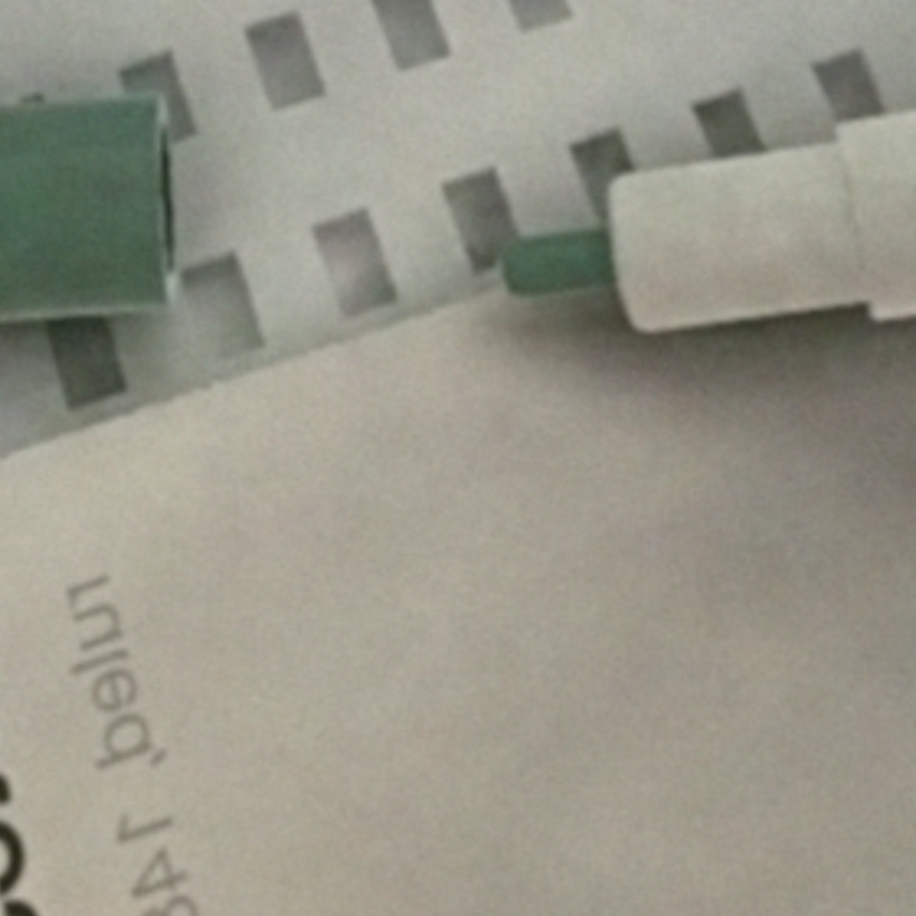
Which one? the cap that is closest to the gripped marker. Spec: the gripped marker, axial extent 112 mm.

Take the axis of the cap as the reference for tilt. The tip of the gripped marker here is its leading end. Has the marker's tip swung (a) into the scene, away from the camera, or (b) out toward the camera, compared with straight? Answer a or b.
a

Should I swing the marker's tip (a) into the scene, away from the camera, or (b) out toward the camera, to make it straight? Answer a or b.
b

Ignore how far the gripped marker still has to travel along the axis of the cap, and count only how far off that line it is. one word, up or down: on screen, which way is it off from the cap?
down

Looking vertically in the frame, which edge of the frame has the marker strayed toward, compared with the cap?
The bottom edge

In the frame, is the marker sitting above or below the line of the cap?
Below

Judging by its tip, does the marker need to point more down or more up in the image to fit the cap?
up

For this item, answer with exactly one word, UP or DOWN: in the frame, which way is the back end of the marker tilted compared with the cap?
UP
